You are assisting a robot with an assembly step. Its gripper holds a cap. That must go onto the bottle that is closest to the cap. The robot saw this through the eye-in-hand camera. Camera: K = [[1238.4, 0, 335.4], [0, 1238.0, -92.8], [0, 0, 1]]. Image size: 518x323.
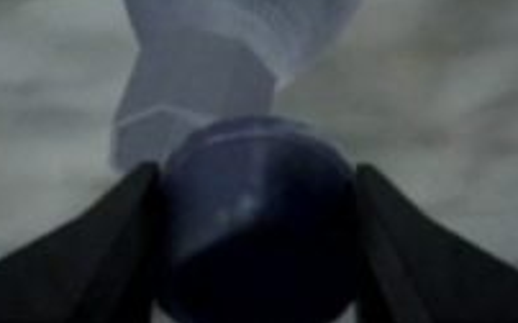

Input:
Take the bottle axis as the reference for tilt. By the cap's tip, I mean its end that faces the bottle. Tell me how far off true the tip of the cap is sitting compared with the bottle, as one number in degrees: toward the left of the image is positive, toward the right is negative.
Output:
9°
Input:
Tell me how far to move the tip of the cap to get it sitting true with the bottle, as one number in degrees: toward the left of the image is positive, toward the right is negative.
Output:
-9°
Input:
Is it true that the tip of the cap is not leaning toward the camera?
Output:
Yes
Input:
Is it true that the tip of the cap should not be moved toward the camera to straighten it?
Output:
No
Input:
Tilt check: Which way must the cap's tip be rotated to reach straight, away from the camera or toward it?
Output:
The tip must be rotated 3° toward the camera.
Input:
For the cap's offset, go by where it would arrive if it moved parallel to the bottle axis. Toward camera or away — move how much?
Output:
12.7 mm away from the camera.
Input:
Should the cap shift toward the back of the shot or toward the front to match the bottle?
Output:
Toward the back
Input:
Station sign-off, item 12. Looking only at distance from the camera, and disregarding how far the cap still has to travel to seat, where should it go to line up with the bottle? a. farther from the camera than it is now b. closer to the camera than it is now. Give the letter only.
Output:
a
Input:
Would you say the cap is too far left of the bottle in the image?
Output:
No
